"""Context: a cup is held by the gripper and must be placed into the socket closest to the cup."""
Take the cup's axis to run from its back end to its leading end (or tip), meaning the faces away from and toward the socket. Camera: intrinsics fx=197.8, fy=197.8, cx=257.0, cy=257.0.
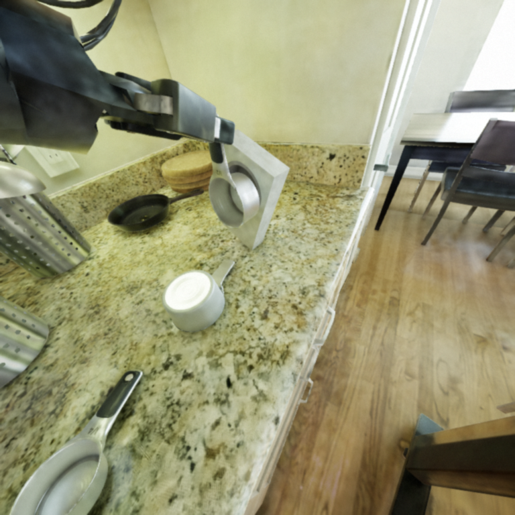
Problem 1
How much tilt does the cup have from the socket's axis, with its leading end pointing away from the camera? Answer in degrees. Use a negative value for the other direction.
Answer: 3
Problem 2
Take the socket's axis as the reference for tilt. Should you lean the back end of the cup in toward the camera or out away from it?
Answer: away
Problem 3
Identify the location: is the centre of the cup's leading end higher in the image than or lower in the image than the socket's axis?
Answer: Lower
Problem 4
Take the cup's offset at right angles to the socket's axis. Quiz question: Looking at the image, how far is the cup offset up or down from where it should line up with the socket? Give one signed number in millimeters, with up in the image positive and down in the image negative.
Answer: -10.4 mm
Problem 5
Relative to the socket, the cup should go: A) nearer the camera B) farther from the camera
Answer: B
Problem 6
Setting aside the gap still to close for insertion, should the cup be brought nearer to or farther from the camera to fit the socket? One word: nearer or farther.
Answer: farther
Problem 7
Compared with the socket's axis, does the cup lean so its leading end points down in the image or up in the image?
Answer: Down
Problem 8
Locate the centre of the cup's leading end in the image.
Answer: (243, 195)
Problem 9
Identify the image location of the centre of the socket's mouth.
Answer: (241, 188)
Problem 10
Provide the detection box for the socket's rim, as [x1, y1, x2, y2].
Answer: [226, 164, 258, 209]
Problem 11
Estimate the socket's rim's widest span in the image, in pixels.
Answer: 48
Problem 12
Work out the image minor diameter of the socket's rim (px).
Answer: 27
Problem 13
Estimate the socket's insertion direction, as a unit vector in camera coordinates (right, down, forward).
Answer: [0.68, -0.56, 0.47]
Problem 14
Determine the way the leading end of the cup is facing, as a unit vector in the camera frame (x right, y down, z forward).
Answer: [0.68, -0.50, 0.54]
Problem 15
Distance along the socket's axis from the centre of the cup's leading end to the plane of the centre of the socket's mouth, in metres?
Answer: 0.0166 m
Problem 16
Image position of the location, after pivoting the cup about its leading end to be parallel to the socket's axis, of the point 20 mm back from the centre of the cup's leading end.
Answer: (233, 201)
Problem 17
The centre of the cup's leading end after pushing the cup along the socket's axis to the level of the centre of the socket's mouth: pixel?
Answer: (251, 191)
